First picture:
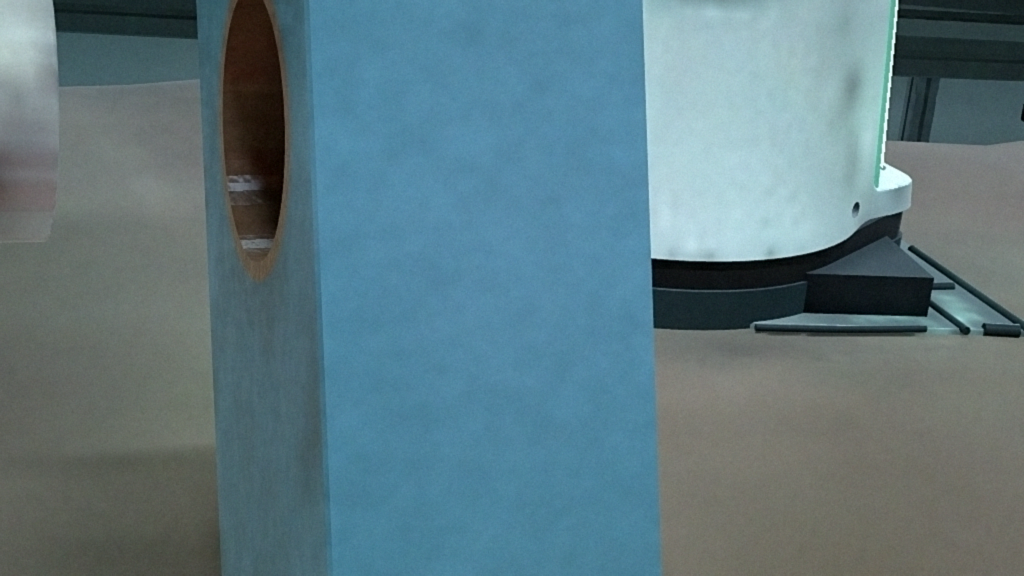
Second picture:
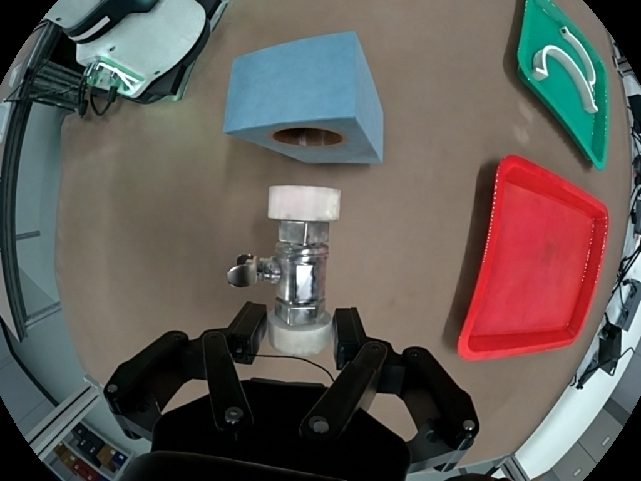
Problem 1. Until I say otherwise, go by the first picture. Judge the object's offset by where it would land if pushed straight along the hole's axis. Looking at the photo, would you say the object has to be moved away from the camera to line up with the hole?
Yes
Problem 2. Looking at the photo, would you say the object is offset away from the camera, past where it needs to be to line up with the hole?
No
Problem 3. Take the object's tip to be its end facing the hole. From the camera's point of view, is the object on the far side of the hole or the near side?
The near side
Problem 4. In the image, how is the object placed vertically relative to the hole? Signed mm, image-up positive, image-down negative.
+4 mm
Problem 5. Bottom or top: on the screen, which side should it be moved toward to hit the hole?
bottom
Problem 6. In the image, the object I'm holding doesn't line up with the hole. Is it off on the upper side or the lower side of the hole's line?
upper
